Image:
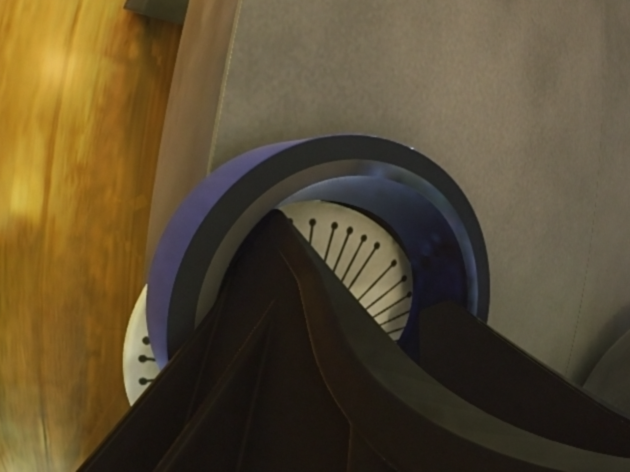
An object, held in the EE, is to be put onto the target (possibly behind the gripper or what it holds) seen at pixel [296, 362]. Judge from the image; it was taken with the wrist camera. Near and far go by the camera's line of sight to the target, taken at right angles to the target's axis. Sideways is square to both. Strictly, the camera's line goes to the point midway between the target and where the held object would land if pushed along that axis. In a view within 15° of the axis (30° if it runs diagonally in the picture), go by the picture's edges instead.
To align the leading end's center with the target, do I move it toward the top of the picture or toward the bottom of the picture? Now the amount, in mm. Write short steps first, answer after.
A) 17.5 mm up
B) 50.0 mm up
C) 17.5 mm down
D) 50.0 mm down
Leading end at (312,304), target at (296,362)
Gap along the axis ≈ 7.0 mm
Pushed straight on, it lands at (301,296)
Its miss has a component of 55.8 px toward the top of the picture
Scale that way ≈ 3.19 px/mm
Offset = 55.8 / 3.19 = 17.5 mm
So: C
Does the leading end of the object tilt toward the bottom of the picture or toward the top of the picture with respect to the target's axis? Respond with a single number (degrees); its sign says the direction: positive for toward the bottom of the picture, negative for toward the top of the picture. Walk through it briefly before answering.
Leading end at (312,304)
10 mm back along its center line: (331,312)
If it were straight, that would be at (330,314)
The difference has a component of 2.3 px toward the top of the picture
At about 3.62 px/mm, that's 2.3 / 3.62 = 0.6 mm
Its tail end leans asin(0.6 / 10) = 3° that way, so its leading end points toward the bottom of the picture
So: 3
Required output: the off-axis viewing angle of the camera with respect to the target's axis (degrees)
38
